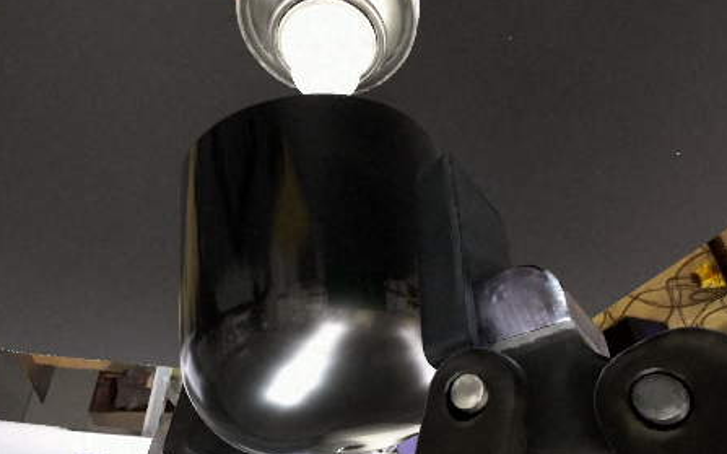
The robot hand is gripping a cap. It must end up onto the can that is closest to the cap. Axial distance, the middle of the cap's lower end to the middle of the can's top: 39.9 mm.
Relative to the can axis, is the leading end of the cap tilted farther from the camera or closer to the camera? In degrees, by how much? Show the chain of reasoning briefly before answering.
If it were straight, the cap would be seen about 49° from end-on
It's seen about 53° from end-on
Its rear end leans 53 - 49 = 4° farther from the camera, so its leading end points closer to the camera
Answer: 4 deg closer

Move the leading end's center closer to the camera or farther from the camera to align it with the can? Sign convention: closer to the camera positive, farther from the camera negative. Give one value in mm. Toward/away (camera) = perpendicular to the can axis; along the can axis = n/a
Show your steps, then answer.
Leading end at [315, 188], can at [325, 77]
Gap along the axis ≈ 39.9 mm
Pushed straight on, it lands at [322, 69]
Its miss has a component of 7.8 px closer to the camera
Scale that way ≈ 3.3 px/mm
Offset = 7.8 / 3.3 = 2.4 mm
Answer: -2.4

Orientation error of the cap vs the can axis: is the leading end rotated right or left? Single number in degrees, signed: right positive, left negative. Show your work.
Leading end at [315, 188]
50 mm back along its center line: [348, 433]
If it were straight, that would be at [301, 432]
The difference has a component of 47.9 px right
At about 6.31 px/mm, that's 47.9 / 6.31 = 7.6 mm
Its rear end leans asin(7.6 / 50) = 9° that way, so its leading end points left
Answer: -9

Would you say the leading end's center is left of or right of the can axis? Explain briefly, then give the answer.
Leading end at [315, 188], can at [325, 77]
Gap along the axis ≈ 39.9 mm
Pushed straight on, it lands at [322, 69]
Its miss has a component of 3.3 px left
Scale that way ≈ 3.98 px/mm
Offset = 3.3 / 3.98 = 0.8 mm
Answer: left

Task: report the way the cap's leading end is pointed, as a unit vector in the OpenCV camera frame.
[-0.18, -0.86, 0.48]
